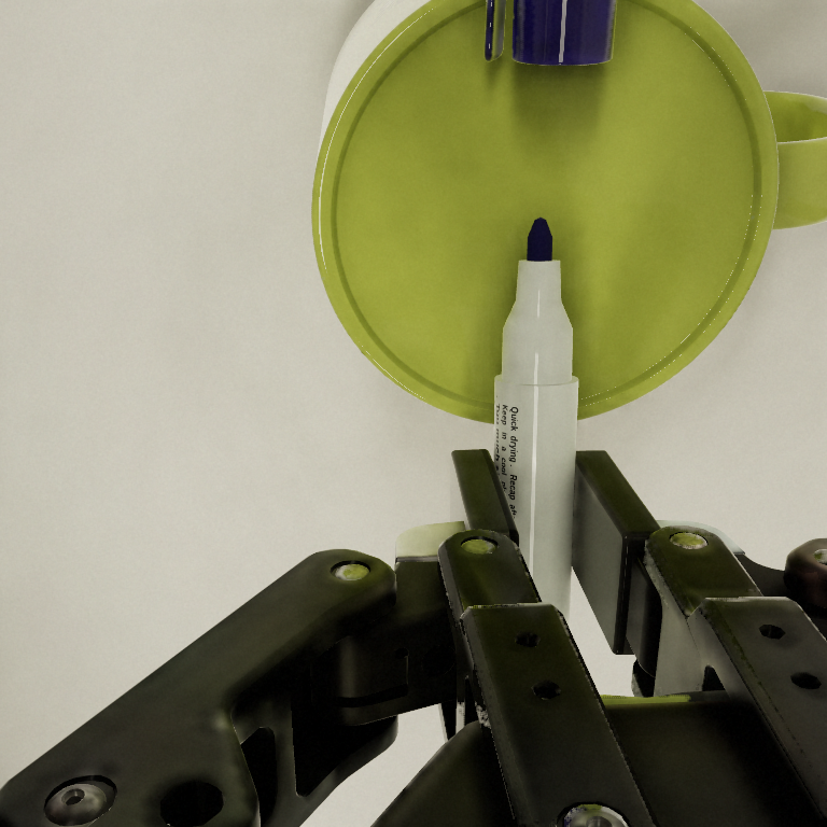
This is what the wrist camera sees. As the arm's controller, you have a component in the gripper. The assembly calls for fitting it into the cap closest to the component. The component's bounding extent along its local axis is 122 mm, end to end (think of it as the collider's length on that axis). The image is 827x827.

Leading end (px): (540, 217)
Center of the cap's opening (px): (561, 59)
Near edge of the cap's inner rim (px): (561, 64)
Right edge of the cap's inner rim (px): (604, 59)
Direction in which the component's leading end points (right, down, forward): [-0.01, -0.98, -0.22]
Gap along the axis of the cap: 0.026 m
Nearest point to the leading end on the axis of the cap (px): (552, 223)
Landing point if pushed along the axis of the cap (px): (548, 56)
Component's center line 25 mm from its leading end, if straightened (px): (533, 348)
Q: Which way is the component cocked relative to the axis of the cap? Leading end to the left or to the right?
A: Left
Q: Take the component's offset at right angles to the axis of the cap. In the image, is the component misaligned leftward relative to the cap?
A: Yes
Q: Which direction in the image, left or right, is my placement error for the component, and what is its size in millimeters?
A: Left, 2 mm
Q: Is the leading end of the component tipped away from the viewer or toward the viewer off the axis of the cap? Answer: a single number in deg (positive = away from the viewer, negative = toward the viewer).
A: +15
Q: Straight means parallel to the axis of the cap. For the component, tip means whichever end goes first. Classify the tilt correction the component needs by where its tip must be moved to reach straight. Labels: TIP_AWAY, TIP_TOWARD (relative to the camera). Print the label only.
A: TIP_TOWARD
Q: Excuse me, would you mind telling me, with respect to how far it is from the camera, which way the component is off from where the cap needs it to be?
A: Too far from the camera
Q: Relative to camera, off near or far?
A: Far
